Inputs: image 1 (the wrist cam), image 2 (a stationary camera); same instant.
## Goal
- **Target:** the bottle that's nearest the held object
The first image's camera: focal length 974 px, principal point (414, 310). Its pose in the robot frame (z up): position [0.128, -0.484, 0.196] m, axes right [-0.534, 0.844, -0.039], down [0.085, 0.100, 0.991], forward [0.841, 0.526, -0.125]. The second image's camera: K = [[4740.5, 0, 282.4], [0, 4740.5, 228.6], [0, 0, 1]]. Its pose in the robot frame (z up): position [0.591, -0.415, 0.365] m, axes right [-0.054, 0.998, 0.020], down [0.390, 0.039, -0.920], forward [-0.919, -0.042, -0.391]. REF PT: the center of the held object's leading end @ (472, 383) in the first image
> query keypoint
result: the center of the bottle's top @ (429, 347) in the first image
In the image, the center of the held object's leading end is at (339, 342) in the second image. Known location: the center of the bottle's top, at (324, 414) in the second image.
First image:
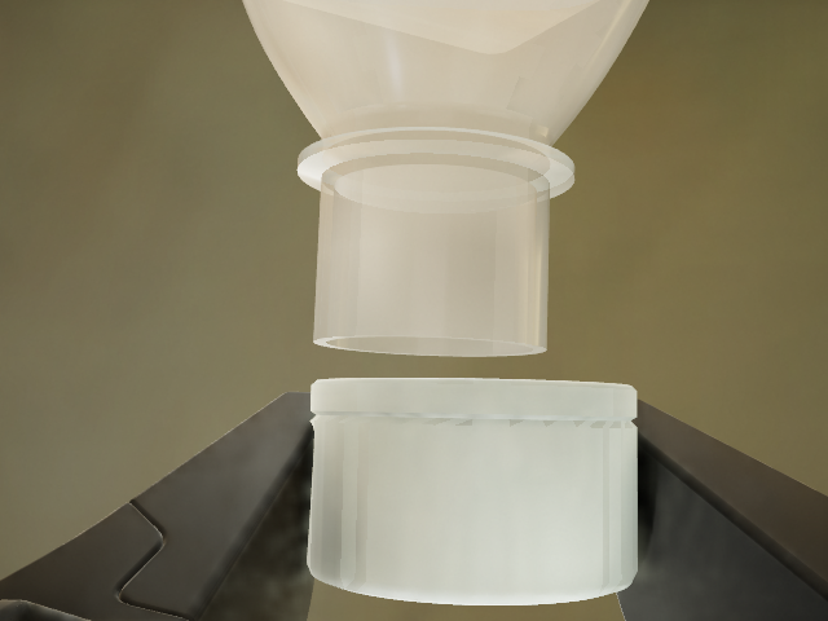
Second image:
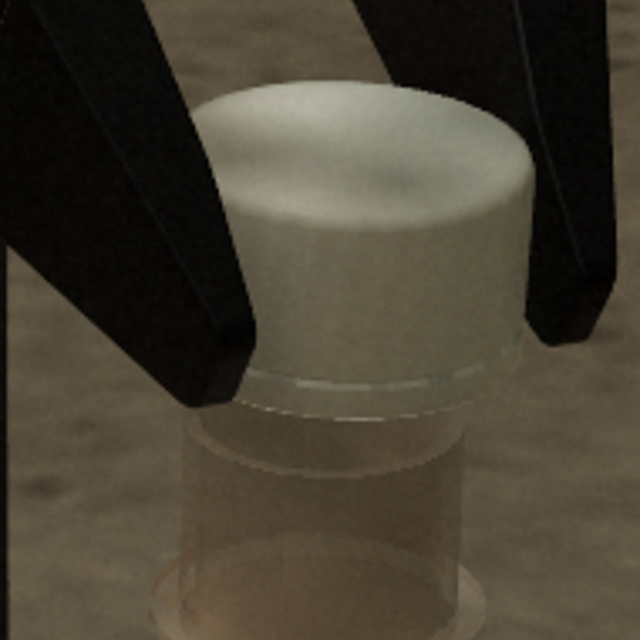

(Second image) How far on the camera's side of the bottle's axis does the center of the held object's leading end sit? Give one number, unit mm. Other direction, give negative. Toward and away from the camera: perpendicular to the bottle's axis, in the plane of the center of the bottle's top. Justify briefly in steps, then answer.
The second image: leading end at (339, 342), bottle at (324, 414)
The first image: leading end at (472, 383), bottle at (429, 347)
Let g be the gap along the axis, d the offset away from the second image's camera, and s the offset to the right in the second image
s ≈ 1.2 mm
In the second image it looks 6.4 mm out along the axis: 0.9 g + 0.43 d = 6.4
In the first image it looks 3.5 mm out along the axis: 1.0 g - 0.08 d + 0.05 s = 3.5
Solving: g = 4.0 mm, d = 6.6 mm
=> -6.6
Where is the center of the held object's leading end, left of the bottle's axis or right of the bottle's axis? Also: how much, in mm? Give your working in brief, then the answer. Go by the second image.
Leading end at (339, 342), bottle at (324, 414)
Gap along the axis ≈ 4.0 mm
Pushed straight on, it lands at (338, 382)
Its miss has a component of 13.1 px right
Scale that way ≈ 11.33 px/mm
Offset = 13.1 / 11.33 = 1.2 mm
=> 1.2 mm right
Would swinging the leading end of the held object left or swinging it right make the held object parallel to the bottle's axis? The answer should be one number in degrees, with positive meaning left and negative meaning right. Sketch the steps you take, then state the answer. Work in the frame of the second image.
Leading end at (339, 342)
10 mm back along its center line: (345, 239)
If it were straight, that would be at (342, 238)
The difference has a component of 3.2 px right
At about 11.39 px/mm, that's 3.2 / 11.39 = 0.3 mm
Its back end leans asin(0.3 / 10) = 2° that way, so its leading end points left
=> -2
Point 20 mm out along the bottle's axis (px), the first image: (422, 538)
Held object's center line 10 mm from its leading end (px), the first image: (471, 484)
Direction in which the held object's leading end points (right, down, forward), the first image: [0.02, -0.99, 0.10]
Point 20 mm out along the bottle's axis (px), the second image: (329, 204)
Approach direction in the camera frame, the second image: [-0.02, 0.92, 0.39]
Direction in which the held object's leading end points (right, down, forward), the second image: [-0.05, 0.92, 0.40]
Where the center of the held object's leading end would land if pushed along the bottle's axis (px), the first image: (473, 344)
